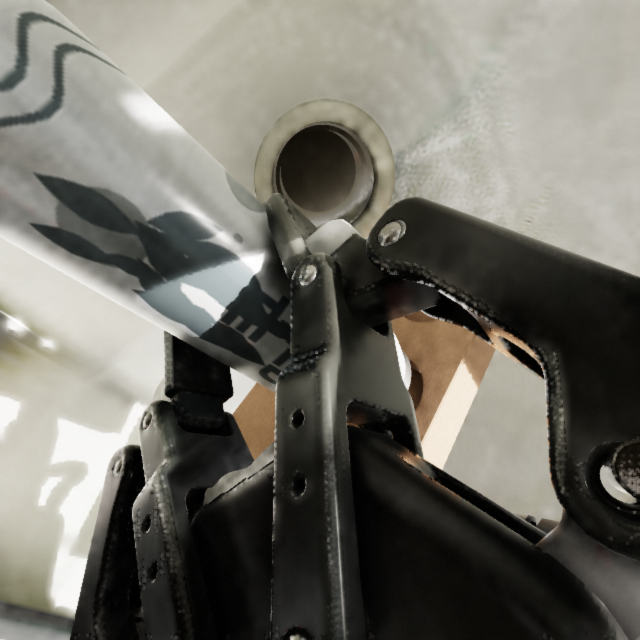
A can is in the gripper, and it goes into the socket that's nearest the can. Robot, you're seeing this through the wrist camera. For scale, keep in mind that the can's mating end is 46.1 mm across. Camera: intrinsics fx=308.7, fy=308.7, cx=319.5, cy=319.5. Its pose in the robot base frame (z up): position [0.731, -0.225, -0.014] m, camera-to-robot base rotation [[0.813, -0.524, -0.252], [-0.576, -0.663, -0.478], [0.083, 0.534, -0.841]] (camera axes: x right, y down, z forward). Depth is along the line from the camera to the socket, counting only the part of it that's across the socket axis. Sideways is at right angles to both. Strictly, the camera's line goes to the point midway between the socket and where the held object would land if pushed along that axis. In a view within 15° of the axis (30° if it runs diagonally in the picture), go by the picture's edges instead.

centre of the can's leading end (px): (370, 382)
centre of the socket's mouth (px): (377, 393)
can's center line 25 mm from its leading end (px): (336, 356)
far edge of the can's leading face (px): (351, 360)
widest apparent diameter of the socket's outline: 96 px
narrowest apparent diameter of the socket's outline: 72 px
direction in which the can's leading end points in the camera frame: [0.68, 0.54, 0.50]
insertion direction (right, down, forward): [0.58, 0.66, 0.48]
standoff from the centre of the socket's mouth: 12 mm
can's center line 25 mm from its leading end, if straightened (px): (342, 349)
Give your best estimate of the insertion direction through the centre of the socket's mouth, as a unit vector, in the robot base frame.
[0.00, -1.00, 0.00]
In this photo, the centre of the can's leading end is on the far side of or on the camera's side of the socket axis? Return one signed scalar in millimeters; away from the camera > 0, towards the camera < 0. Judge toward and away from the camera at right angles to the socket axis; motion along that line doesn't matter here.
-4
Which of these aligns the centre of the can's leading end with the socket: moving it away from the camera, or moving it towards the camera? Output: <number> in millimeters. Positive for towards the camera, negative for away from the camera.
-4
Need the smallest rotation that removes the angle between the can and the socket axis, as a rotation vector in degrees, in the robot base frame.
[-4, 0, -8]
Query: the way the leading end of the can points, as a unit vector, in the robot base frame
[0.14, -0.99, -0.07]
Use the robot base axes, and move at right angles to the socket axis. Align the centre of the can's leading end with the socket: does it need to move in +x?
no
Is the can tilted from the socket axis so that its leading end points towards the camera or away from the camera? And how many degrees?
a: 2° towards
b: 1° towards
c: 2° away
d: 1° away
c
